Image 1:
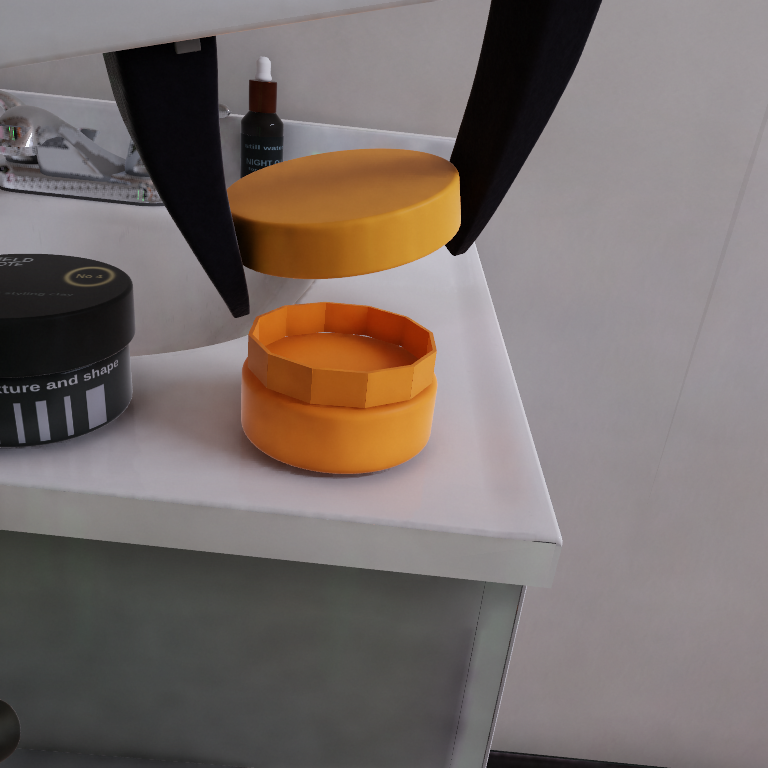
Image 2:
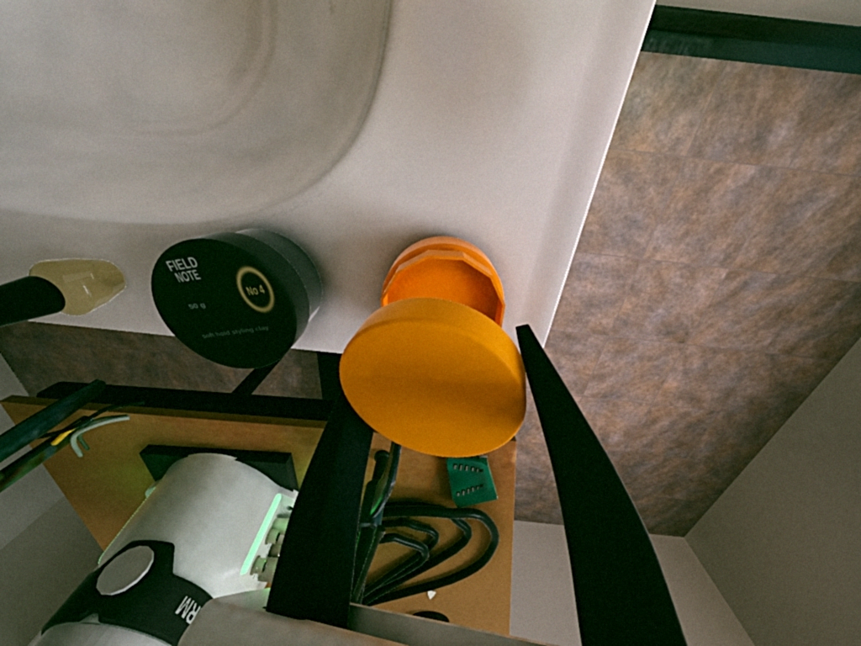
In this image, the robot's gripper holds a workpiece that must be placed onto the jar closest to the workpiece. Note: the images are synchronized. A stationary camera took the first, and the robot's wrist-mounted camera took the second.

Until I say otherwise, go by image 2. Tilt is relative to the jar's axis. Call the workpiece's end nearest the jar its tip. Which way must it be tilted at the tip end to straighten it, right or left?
left
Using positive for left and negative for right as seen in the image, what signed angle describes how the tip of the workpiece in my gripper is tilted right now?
-12°
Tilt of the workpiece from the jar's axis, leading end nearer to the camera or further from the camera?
Nearer
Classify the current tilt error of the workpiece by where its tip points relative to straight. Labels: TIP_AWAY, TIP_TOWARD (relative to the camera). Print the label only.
TIP_TOWARD
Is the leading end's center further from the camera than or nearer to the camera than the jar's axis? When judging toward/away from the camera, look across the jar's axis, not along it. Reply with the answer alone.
Further
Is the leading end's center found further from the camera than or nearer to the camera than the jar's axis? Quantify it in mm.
Further, 7.7 mm
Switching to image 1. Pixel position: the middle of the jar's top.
(344, 332)
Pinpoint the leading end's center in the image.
(345, 231)
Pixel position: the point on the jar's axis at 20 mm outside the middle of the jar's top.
(348, 278)
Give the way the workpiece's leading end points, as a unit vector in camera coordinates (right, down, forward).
[0.10, 0.83, 0.54]
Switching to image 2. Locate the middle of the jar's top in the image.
(441, 317)
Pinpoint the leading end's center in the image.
(435, 371)
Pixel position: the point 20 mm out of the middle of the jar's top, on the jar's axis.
(441, 335)
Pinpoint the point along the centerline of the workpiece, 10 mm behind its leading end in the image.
(430, 388)
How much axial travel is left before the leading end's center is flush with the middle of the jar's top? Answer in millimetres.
38.0 mm
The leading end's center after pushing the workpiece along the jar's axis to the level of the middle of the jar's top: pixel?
(437, 329)
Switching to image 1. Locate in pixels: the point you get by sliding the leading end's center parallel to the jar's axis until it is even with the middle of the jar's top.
(337, 340)
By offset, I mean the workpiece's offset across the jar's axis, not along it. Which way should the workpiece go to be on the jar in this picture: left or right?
right
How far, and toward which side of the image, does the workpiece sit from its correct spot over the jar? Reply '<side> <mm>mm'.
left 2.1mm
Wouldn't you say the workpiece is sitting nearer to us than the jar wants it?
Yes
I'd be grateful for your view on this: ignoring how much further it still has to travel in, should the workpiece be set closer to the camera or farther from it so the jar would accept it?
farther
